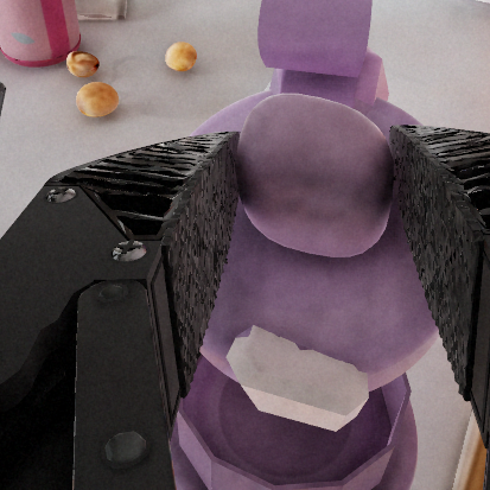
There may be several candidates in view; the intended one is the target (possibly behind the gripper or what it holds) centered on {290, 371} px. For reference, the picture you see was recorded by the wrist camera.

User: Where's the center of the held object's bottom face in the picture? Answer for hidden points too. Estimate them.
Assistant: (308, 253)
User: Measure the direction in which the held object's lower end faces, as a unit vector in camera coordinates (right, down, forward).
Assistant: [0.13, 0.46, 0.88]
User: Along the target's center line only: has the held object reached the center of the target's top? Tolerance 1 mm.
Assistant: No
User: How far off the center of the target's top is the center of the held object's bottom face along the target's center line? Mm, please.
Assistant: 42 mm
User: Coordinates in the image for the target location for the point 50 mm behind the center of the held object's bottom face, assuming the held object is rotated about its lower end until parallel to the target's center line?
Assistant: (328, 109)
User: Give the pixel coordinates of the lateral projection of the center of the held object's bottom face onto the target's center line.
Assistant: (301, 288)
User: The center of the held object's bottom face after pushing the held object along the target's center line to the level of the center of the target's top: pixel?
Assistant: (297, 336)
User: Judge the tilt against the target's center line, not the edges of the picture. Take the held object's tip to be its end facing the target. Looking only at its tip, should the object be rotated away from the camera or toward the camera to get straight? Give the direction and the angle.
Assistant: Toward the camera, 19°
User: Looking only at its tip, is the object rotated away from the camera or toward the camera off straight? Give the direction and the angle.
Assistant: Away from the camera, 19°
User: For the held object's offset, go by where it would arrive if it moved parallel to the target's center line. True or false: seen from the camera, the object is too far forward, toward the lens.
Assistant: False
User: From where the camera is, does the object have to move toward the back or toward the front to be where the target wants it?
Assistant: front
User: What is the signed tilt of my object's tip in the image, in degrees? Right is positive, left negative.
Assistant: 4°
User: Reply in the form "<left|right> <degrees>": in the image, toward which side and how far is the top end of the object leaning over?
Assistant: left 4
